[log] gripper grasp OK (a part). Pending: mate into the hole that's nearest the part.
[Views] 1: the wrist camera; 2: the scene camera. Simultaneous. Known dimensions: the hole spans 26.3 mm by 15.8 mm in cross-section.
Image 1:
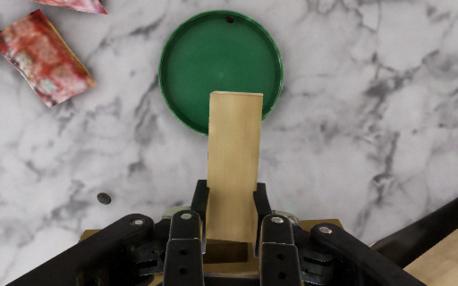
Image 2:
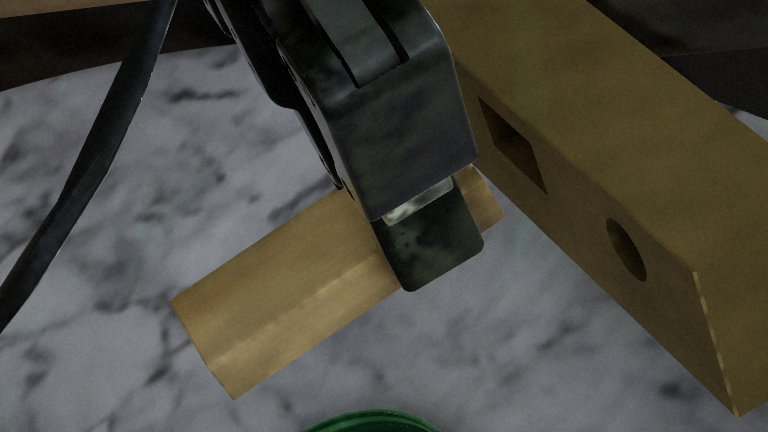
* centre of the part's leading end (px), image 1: (230, 234)
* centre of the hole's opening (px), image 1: (224, 252)
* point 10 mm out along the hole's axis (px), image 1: (223, 237)
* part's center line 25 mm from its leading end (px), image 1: (232, 190)
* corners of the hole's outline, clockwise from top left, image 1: (200, 244), (247, 242), (249, 261), (199, 264)
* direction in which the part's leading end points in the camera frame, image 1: [-0.05, 0.97, 0.22]
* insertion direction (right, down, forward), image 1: [0.03, 0.93, 0.38]
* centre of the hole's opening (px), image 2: (512, 145)
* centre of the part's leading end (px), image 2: (471, 167)
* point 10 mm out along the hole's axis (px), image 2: (475, 165)
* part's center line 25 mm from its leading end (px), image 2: (382, 228)
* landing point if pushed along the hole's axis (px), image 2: (508, 146)
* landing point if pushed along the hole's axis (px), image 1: (230, 249)
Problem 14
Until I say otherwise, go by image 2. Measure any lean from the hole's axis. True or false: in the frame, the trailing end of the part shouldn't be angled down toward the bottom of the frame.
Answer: True
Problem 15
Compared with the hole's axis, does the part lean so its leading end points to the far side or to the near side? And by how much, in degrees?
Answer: 9° to the near side
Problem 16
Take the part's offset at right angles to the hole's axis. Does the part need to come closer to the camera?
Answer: Yes.
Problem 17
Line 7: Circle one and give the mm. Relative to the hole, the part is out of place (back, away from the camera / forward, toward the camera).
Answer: Back, away from the camera, 4 mm
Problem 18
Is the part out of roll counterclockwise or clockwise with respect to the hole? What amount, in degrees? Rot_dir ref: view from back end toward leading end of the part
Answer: 8° clockwise
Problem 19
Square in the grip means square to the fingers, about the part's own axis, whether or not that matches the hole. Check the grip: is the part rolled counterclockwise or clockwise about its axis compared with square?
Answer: clockwise
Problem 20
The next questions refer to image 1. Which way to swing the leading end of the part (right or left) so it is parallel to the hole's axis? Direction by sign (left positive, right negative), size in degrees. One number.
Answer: -5
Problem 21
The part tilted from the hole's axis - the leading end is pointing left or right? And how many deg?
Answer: 5° left
